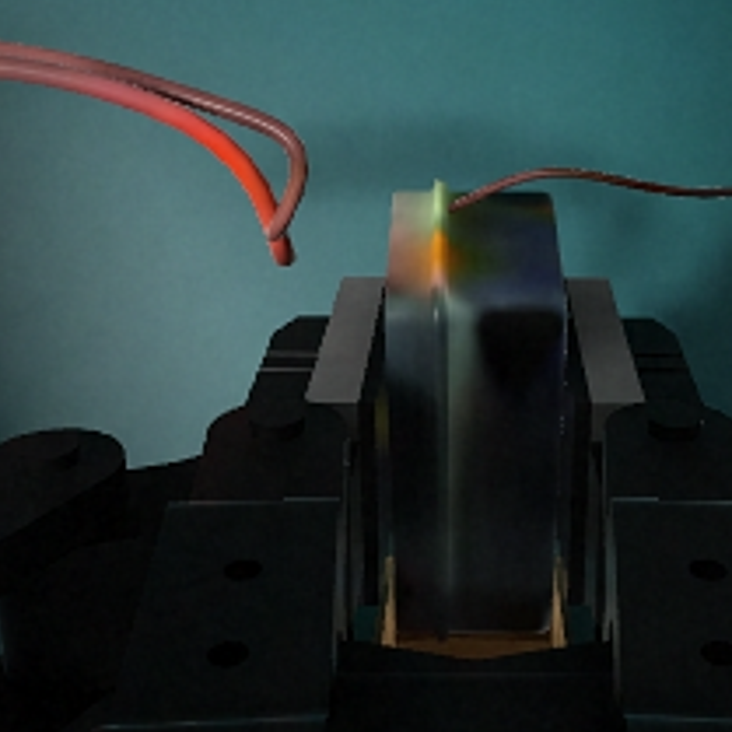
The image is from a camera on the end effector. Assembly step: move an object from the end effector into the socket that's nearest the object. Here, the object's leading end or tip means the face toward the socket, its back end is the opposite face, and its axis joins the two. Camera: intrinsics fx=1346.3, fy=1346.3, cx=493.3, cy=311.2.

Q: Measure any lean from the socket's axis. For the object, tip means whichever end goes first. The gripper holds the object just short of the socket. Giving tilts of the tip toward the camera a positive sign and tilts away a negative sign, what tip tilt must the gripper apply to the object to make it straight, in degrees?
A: +19°
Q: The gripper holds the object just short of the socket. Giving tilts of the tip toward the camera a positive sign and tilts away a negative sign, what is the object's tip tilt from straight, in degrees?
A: -19°
